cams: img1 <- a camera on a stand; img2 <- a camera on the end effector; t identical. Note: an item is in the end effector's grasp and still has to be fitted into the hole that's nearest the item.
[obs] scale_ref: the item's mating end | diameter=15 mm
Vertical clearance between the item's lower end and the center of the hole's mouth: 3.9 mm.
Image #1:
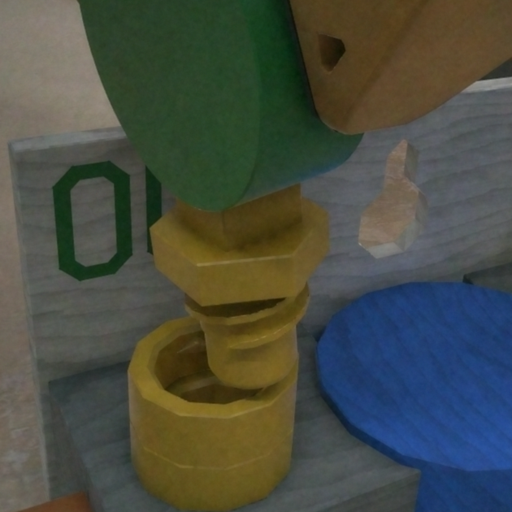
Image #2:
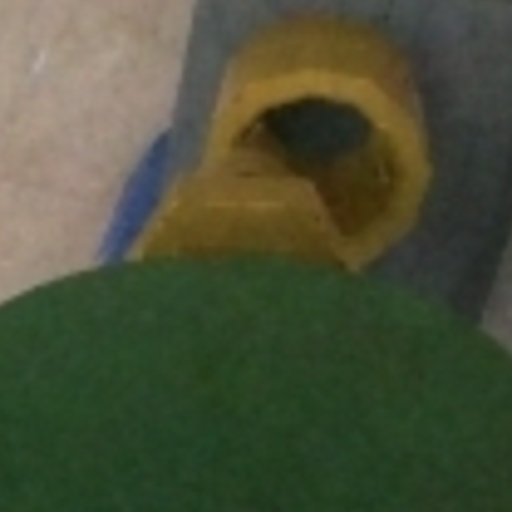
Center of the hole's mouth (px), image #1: (216, 360)
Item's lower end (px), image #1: (253, 364)
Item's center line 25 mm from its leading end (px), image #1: (242, 240)
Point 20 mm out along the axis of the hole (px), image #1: (217, 266)
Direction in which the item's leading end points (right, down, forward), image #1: [-0.02, 0.86, 0.52]
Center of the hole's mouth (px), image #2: (314, 175)
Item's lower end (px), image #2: (245, 198)
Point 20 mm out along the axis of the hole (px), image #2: (308, 255)
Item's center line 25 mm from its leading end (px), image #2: (240, 292)
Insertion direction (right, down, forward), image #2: [0.11, -0.37, 0.92]
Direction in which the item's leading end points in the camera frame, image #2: [0.05, -0.29, 0.95]
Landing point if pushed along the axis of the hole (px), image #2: (247, 184)
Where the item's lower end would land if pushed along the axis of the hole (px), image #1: (253, 382)
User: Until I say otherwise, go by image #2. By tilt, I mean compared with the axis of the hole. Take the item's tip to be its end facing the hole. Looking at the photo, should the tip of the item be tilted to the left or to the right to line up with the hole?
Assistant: To the right.
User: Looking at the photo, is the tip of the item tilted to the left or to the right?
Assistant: To the left.
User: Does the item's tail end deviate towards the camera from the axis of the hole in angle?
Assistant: Yes
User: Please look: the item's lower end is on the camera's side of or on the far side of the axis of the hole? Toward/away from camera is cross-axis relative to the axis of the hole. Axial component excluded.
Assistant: Far side
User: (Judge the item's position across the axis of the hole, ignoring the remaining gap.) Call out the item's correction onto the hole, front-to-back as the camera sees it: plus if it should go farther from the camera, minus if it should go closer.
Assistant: -2.6 mm
